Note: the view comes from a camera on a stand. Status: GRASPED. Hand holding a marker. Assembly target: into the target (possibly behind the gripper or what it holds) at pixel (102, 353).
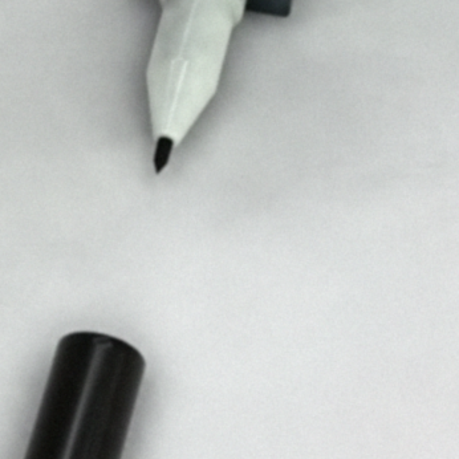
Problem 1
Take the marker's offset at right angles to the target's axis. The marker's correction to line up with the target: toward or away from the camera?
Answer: Toward

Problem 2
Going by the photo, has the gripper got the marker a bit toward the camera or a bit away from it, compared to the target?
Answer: A bit away from the camera, 1.9 mm.

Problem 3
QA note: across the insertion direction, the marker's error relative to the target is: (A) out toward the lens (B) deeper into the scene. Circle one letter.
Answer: B
